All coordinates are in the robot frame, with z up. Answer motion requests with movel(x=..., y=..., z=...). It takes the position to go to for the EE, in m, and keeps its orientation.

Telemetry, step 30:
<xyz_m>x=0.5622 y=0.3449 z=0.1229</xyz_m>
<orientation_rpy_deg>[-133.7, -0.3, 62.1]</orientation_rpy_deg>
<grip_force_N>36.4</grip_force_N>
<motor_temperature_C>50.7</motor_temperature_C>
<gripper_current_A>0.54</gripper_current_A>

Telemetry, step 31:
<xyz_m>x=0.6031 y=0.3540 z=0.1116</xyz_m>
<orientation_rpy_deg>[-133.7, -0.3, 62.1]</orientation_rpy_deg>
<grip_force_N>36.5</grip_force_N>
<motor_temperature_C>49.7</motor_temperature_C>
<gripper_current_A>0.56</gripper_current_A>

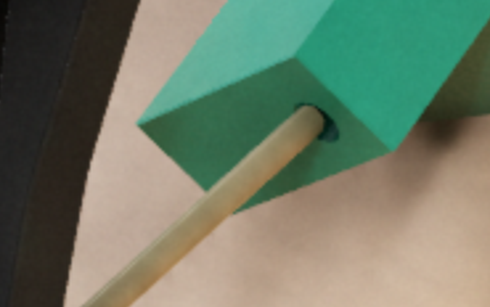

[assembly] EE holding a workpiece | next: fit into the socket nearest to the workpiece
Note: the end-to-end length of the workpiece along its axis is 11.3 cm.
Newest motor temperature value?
49.7 C
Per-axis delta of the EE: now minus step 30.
x=0.0409 y=0.0091 z=-0.0113
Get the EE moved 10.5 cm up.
movel(x=0.6031, y=0.3540, z=0.2166)
